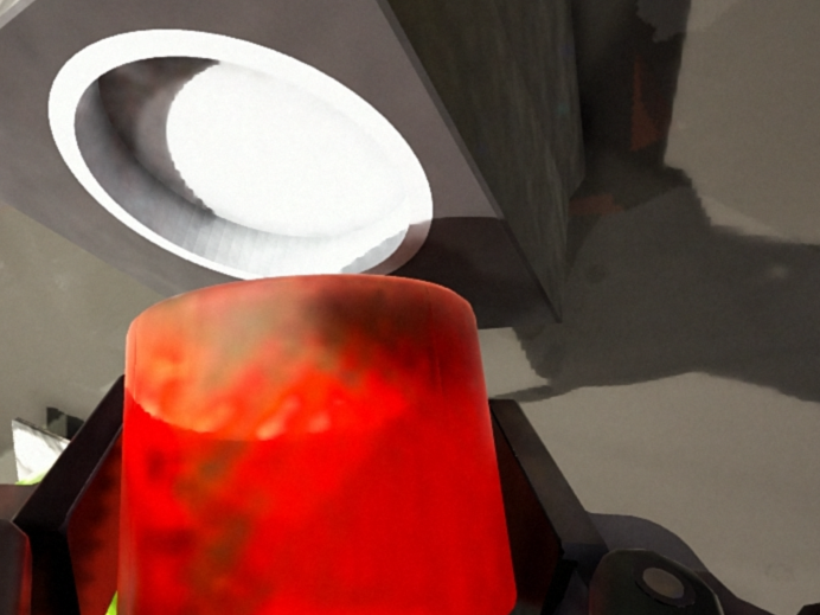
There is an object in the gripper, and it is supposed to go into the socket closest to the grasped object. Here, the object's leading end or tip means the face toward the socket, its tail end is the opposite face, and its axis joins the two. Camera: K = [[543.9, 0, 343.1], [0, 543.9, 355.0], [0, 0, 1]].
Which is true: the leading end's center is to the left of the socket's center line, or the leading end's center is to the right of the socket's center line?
Right
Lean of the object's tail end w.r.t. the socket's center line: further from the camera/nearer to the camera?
Further
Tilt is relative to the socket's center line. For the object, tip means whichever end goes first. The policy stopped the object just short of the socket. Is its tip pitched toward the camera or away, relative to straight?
Its tip is pitched toward the camera.
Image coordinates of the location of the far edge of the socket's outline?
(237, 270)
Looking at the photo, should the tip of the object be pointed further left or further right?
It should be pointed further right.
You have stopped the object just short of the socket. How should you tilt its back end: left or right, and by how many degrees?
Left, 17°
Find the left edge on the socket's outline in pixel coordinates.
(77, 146)
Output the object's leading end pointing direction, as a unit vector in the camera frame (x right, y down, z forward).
[-0.08, -0.98, 0.16]
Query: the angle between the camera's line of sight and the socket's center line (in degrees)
57°
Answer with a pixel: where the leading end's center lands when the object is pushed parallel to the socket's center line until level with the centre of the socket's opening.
(327, 220)
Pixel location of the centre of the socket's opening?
(246, 198)
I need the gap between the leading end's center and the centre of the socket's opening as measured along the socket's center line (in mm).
19.6 mm
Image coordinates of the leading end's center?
(303, 321)
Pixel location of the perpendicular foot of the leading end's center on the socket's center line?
(217, 299)
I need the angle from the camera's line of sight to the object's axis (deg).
77°
